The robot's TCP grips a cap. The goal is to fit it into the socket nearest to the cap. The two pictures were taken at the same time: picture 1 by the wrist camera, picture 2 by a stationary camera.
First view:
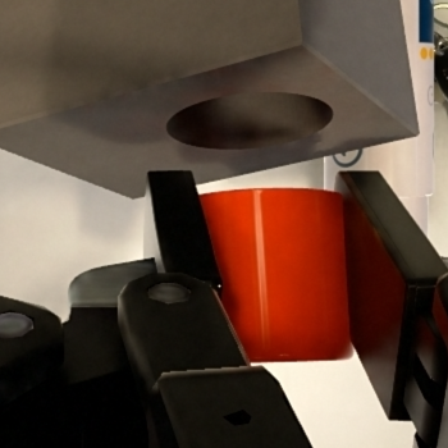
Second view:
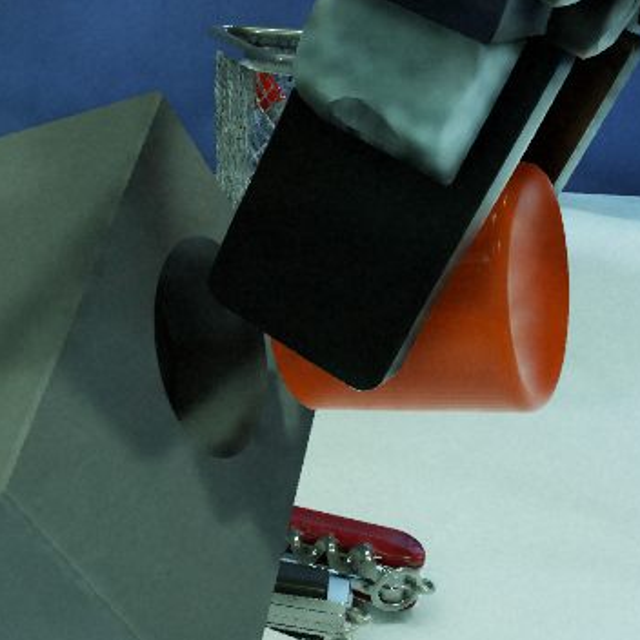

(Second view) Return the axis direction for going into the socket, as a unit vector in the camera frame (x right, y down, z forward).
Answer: [-0.79, 0.14, 0.60]
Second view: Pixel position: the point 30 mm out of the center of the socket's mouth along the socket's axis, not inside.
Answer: [452, 309]
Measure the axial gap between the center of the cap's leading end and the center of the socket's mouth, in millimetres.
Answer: 15 mm
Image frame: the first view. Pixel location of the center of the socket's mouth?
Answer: [249, 122]
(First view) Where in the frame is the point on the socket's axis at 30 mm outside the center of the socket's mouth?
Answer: [265, 300]
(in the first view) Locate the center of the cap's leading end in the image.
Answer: [259, 200]
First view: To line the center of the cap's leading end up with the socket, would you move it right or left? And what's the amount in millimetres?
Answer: left, 1 mm
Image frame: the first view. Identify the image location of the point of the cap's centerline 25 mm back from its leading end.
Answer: [267, 360]
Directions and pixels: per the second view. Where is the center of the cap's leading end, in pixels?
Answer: [315, 293]
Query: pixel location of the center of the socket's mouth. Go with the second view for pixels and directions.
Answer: [214, 346]
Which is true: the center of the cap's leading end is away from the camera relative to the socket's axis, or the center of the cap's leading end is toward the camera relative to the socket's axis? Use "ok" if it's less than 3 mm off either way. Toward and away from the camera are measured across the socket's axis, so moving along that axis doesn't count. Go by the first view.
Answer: toward
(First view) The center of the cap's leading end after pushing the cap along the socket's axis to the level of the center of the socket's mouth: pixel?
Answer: [251, 113]
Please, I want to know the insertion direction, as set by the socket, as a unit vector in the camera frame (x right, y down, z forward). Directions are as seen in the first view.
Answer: [-0.06, -0.94, 0.34]
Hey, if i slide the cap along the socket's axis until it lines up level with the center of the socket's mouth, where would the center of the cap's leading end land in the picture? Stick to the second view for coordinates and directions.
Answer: [205, 312]
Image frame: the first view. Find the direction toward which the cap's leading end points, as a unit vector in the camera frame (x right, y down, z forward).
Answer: [-0.03, -0.98, 0.21]
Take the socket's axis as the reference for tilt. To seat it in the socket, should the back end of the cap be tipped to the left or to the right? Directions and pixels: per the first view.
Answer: right
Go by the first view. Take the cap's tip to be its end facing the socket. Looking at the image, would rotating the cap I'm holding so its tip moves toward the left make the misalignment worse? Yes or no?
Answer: No
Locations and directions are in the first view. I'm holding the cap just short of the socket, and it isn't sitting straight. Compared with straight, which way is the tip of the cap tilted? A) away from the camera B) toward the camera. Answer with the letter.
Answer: B
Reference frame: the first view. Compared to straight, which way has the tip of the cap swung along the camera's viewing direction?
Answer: Toward the camera
